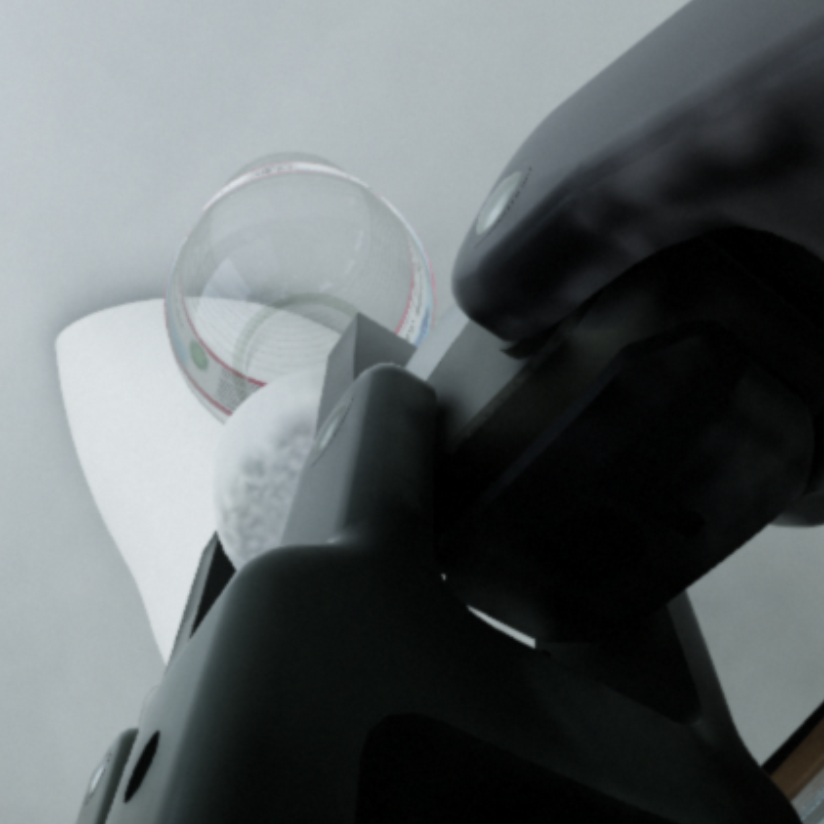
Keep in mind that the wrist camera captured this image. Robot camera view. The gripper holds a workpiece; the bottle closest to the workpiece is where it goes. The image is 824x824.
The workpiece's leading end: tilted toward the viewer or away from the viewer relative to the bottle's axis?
Toward
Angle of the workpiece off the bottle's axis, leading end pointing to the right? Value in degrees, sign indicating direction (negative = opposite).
-4
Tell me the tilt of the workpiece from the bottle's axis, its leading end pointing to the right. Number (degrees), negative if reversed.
-4
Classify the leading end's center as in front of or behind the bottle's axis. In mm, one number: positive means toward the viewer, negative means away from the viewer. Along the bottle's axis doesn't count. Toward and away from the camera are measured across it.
2
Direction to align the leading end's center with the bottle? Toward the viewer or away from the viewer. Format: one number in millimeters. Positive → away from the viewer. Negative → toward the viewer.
2
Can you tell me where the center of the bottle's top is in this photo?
(311, 387)
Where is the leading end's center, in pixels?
(324, 469)
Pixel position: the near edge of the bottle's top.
(302, 323)
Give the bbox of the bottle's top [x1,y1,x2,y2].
[245, 323, 377, 448]
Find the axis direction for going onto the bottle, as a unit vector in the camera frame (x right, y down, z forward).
[-0.09, -0.38, 0.92]
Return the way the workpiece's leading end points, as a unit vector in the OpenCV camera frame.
[-0.17, -0.47, 0.87]
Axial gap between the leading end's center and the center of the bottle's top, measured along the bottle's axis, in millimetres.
37 mm
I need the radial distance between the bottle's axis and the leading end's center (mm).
2
